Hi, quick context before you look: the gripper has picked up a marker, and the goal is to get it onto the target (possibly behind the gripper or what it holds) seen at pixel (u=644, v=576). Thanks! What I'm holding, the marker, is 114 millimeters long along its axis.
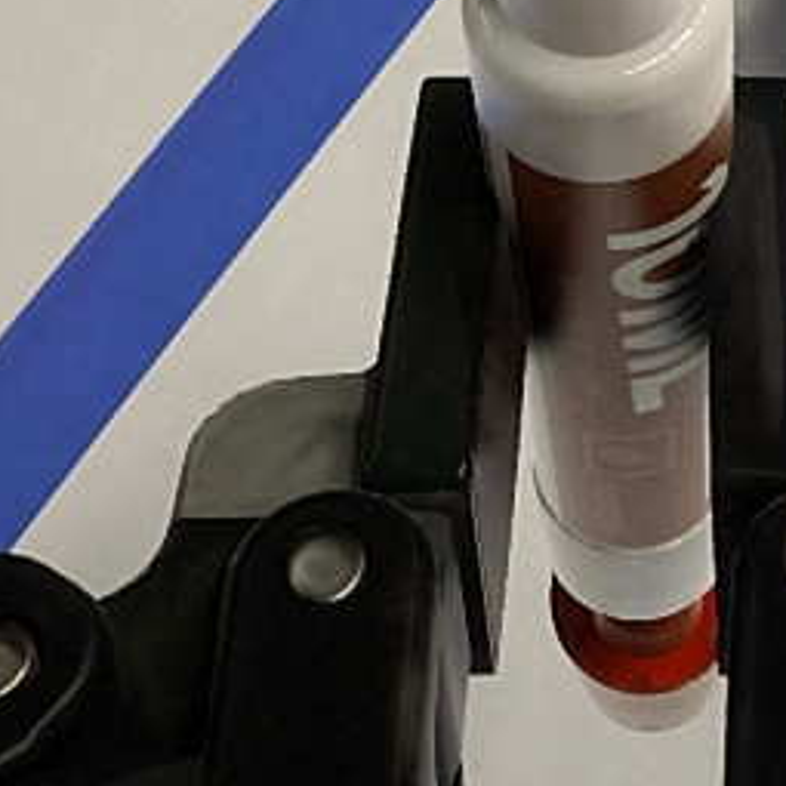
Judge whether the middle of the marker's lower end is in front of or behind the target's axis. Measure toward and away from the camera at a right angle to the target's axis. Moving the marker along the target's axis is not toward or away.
Behind
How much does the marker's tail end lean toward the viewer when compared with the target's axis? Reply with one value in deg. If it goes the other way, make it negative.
-3
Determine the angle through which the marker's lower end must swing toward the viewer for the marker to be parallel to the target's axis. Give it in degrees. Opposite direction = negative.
-3
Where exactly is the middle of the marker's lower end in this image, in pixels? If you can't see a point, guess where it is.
[638, 525]
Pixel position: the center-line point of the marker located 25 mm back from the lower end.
[630, 415]
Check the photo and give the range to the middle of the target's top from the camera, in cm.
23.3 cm
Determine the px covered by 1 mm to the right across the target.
10.5
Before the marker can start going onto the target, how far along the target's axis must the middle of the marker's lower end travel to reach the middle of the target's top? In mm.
5.9 mm
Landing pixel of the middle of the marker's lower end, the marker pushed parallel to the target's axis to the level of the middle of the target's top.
[640, 546]
